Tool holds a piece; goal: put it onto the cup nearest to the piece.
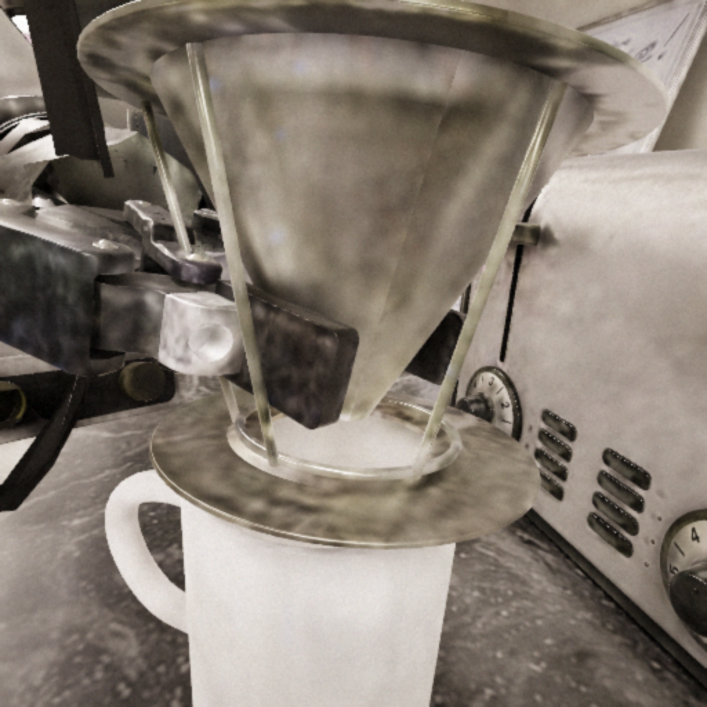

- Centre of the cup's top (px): (324, 459)
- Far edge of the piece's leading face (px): (346, 389)
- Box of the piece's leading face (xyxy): [150, 387, 539, 550]
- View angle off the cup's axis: 60.2°
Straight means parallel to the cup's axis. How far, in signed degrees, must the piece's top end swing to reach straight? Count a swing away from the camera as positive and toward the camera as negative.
-5.5°
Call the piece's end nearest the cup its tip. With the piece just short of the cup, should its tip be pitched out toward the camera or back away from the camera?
Back away from the camera
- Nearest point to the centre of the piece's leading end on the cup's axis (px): (326, 434)
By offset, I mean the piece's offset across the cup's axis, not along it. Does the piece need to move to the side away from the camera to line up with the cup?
Yes
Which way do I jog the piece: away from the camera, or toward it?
away
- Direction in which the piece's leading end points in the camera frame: [-0.10, 0.97, 0.21]
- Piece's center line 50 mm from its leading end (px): (365, 255)
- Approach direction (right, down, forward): [-0.06, 0.95, 0.30]
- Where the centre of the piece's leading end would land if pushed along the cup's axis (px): (345, 466)
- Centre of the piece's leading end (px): (347, 440)
